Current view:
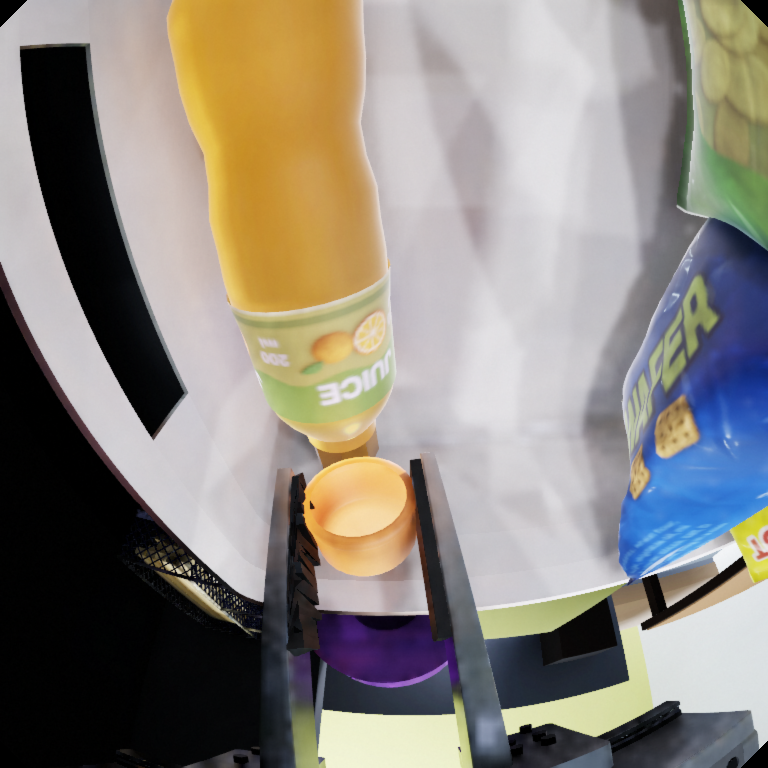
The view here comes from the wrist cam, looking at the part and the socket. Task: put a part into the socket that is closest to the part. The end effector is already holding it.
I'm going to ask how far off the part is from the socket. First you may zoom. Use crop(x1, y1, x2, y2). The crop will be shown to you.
crop(260, 420, 510, 670)
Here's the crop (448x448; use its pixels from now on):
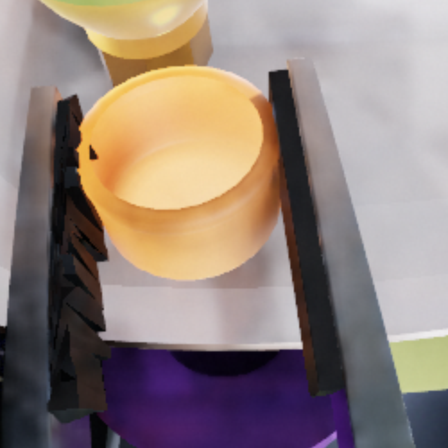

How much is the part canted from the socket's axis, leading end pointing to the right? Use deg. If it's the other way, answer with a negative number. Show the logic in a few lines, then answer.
Leading end at (192, 207)
10 mm back along its center line: (183, 173)
If it were straight, that would be at (185, 179)
The difference has a component of 0.3 px to the left
At about 6.33 px/mm, that's 0.3 / 6.33 = 0.0 mm
Its back end leans asin(0.0 / 10) = 0° that way
Final answer: 0

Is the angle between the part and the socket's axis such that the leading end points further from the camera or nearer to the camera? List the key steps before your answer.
If it were straight, the part would be seen about 28° from end-on
It's seen about 35° from end-on
Its back end leans 35 - 28 = 7° further from the camera, so its leading end points nearer to the camera
Final answer: Nearer

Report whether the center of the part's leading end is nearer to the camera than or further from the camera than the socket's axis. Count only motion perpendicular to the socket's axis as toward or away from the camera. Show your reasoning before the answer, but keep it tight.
Leading end at (192, 207), socket at (224, 314)
Gap along the axis ≈ 53.4 mm
Pushed straight in, it lands at (219, 306)
Its miss has a component of 8.5 px further from the camera
Scale that way ≈ 3.81 px/mm
Offset = 8.5 / 3.81 = 2.2 mm
Final answer: Further

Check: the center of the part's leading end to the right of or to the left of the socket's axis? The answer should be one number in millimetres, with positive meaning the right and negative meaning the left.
-0.7
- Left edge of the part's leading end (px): (107, 226)
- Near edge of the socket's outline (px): (241, 375)
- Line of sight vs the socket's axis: 19°
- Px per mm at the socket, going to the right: 4.2
